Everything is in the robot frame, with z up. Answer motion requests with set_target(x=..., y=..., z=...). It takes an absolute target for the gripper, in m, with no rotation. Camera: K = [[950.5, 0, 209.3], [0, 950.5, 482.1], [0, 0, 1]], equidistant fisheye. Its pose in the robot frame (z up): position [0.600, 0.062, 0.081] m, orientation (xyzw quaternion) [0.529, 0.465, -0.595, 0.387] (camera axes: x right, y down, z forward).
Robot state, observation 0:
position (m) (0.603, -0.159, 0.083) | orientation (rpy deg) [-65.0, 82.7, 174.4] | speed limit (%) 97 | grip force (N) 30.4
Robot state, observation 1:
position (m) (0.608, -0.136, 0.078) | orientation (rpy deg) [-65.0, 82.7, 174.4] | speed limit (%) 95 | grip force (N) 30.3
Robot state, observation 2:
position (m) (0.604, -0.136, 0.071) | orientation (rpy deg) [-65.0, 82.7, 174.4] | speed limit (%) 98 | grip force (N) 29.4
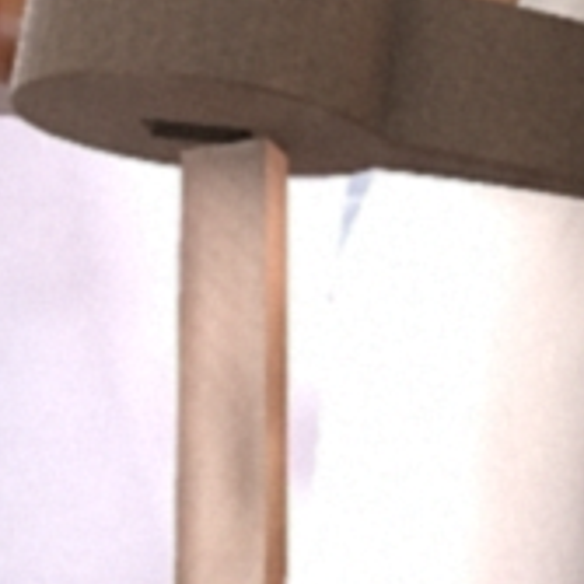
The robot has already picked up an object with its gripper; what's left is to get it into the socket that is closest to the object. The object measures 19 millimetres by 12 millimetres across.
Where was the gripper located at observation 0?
(0.603, -0.159, 0.083)
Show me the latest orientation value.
[-65.0, 82.7, 174.4]
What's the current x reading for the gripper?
0.604
